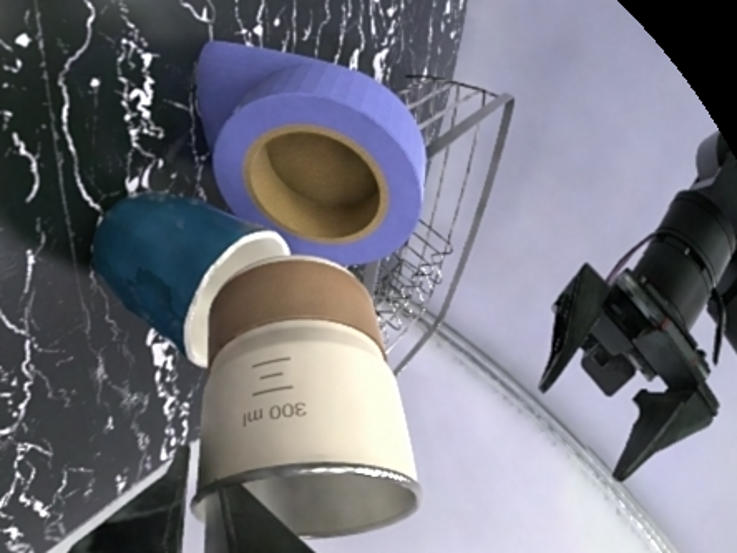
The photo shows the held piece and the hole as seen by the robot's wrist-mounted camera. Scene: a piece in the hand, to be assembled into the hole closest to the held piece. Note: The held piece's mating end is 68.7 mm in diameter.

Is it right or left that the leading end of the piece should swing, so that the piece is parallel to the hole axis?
right
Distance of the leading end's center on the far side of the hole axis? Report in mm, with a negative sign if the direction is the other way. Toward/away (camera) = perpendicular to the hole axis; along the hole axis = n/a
-3.9
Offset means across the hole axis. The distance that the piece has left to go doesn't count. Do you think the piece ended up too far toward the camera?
Yes
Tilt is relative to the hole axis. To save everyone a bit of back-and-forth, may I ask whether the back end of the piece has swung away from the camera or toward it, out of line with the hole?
Toward
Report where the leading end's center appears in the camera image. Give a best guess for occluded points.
(290, 309)
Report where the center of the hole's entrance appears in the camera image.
(314, 188)
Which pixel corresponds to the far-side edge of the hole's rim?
(299, 231)
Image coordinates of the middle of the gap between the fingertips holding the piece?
(196, 485)
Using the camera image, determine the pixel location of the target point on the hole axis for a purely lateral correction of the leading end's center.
(267, 305)
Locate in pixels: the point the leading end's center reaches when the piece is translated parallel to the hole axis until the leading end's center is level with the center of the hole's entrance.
(332, 190)
